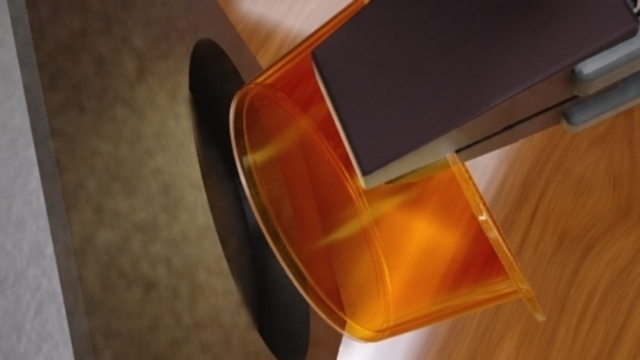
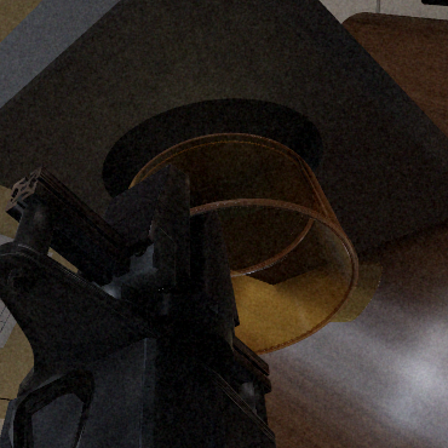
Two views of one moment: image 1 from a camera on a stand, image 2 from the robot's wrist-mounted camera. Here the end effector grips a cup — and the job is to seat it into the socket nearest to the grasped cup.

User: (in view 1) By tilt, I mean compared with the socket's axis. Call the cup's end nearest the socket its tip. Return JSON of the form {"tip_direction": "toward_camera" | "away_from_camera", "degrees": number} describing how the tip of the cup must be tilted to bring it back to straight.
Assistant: {"tip_direction": "toward_camera", "degrees": 13}
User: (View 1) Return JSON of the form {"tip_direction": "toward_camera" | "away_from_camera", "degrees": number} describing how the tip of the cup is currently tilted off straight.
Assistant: {"tip_direction": "away_from_camera", "degrees": 13}
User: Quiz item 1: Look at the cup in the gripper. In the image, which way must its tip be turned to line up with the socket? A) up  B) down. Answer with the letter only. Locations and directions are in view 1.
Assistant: A
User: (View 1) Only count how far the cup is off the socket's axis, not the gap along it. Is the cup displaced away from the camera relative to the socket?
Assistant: Yes
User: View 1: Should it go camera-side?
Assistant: Yes.
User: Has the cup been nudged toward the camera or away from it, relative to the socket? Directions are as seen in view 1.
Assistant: Away from it
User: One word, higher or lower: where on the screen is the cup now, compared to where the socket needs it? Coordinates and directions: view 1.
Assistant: lower
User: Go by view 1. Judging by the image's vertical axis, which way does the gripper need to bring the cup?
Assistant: Up
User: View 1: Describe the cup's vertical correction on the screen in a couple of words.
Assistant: Move it up
